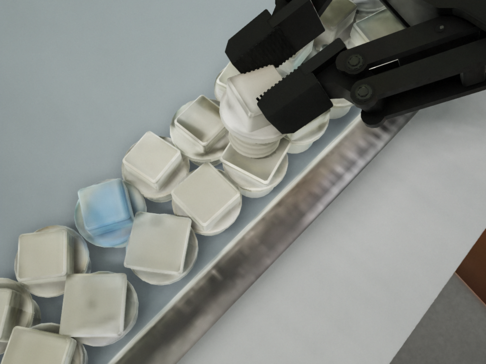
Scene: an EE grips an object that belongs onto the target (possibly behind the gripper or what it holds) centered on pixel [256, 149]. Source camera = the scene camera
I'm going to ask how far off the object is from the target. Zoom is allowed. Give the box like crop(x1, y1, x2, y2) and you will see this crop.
crop(200, 90, 370, 260)
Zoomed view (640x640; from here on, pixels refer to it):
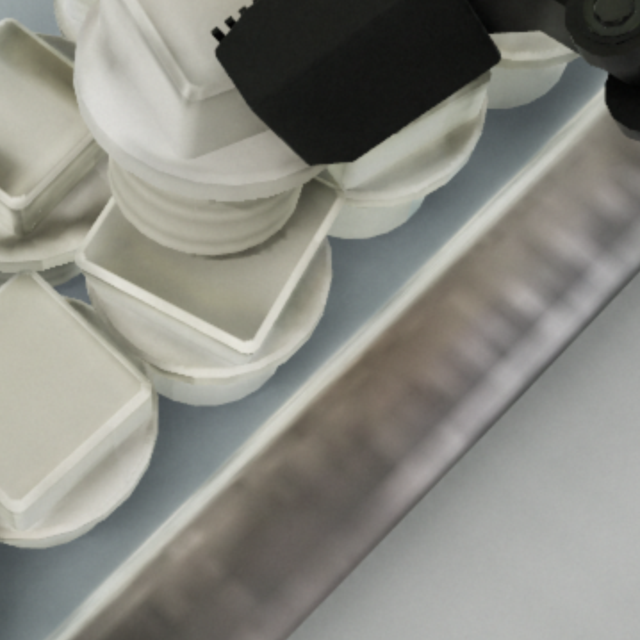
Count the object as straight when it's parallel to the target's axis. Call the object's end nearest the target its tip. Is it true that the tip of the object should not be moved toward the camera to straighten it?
Yes
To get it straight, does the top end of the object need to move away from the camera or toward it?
Toward
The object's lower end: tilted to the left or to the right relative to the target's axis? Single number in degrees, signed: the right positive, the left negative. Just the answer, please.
-4
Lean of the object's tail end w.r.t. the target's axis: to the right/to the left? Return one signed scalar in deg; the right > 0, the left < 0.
+4
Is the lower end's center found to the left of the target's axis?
yes
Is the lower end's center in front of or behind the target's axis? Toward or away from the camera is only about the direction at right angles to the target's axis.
behind
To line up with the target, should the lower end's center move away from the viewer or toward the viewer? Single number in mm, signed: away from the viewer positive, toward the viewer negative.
-4.1
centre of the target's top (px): (211, 223)
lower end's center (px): (204, 178)
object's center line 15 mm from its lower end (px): (218, 86)
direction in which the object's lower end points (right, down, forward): [-0.07, 0.49, 0.87]
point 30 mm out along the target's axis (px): (219, 66)
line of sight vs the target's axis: 26°
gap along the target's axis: 1.9 mm
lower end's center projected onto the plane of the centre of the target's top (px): (203, 187)
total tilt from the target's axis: 8°
